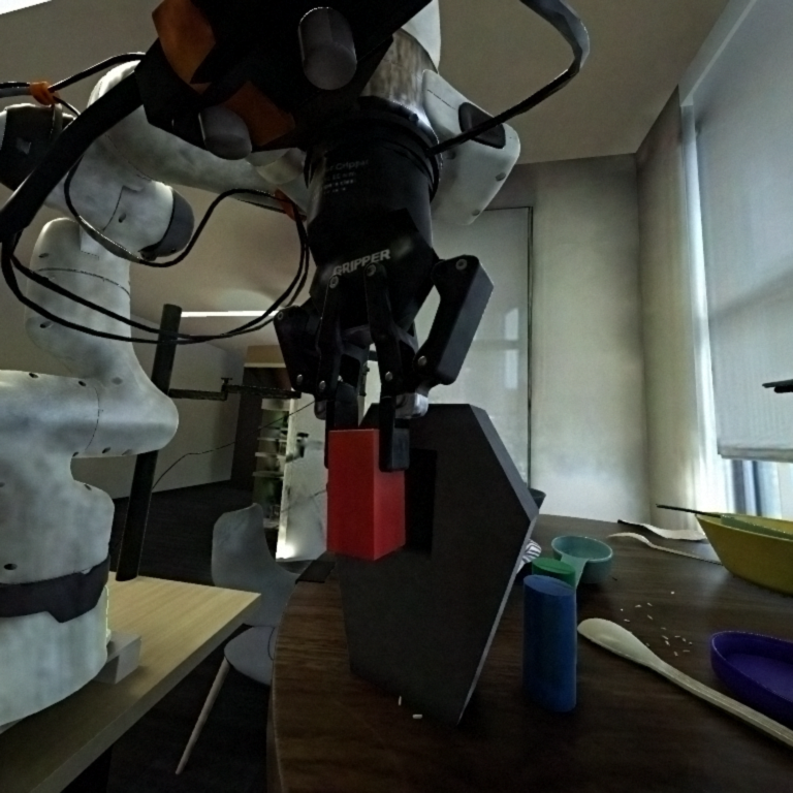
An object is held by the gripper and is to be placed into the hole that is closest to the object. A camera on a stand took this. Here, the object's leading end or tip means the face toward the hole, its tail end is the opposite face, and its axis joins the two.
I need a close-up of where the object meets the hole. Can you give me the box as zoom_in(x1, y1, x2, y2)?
zoom_in(280, 360, 550, 630)
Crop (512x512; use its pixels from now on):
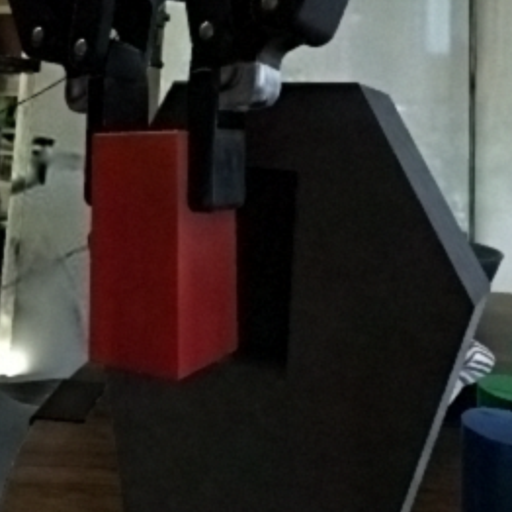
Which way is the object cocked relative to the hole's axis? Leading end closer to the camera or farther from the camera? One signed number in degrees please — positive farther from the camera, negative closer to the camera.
-1
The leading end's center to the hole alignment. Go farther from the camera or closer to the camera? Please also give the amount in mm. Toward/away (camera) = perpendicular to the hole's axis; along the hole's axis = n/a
Closer, 4.2 mm
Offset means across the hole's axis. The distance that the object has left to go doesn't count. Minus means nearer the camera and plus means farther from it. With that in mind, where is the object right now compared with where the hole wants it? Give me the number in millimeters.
+4.2 mm
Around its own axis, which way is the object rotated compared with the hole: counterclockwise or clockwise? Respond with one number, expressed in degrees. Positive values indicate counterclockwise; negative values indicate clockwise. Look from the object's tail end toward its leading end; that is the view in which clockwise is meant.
5
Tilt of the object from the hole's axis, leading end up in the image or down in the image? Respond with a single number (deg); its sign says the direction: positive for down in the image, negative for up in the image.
-1
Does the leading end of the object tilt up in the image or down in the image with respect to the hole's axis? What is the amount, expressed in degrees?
Up, 1°
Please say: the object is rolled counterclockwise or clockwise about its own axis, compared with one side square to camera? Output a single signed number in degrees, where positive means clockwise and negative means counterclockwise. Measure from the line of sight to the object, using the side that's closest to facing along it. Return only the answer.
12
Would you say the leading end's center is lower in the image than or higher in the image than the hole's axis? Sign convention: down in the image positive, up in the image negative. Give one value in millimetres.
-11.8
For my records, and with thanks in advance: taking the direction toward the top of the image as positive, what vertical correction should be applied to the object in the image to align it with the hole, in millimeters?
-11.8 mm
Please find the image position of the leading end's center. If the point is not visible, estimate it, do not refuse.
(194,236)
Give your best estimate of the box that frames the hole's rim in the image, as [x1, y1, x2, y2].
[196, 163, 297, 381]
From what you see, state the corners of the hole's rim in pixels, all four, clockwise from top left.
(210,163), (297,170), (285,381), (196,356)
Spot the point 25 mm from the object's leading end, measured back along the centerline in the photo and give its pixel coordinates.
(141,246)
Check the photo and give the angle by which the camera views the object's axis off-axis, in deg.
35°
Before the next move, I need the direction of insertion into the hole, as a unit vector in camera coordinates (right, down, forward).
[0.50, 0.14, 0.85]
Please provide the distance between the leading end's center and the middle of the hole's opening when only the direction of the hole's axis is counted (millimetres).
19.6 mm
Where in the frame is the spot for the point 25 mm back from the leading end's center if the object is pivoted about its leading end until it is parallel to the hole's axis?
(142,244)
